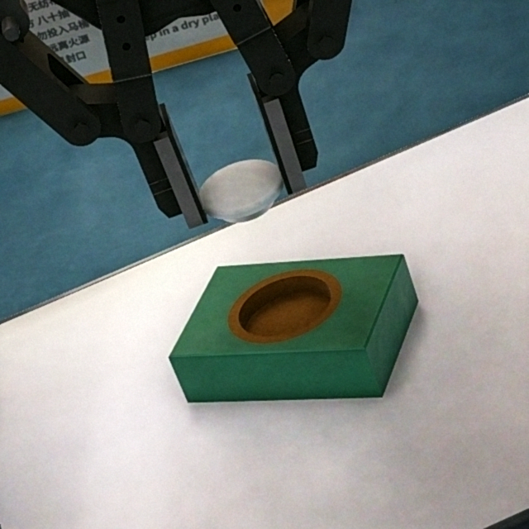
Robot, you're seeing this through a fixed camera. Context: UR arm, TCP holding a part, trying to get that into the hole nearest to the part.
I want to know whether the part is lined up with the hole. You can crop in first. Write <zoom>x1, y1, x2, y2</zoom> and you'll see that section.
<zoom>170, 100, 420, 350</zoom>
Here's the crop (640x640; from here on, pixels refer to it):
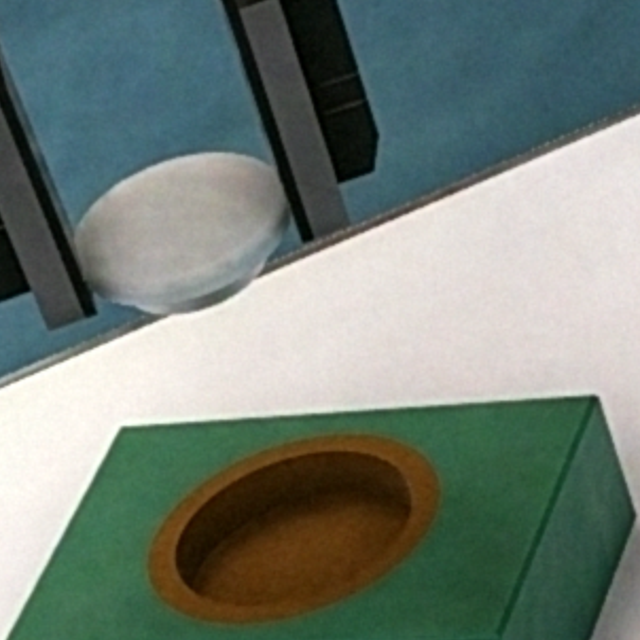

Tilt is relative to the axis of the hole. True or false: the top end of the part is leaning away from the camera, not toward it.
False

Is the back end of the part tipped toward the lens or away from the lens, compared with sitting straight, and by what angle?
Toward the lens, 3°

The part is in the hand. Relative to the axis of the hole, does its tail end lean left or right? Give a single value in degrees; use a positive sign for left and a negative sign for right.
0

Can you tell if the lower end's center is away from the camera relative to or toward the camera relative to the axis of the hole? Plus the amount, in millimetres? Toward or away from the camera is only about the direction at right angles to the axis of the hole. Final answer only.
Away, 14 mm

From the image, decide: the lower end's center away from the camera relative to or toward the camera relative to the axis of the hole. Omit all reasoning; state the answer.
Away
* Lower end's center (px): (196, 269)
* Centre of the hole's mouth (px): (292, 526)
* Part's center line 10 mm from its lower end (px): (174, 207)
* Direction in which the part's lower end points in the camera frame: [0.28, 0.77, 0.58]
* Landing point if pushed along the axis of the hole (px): (272, 472)
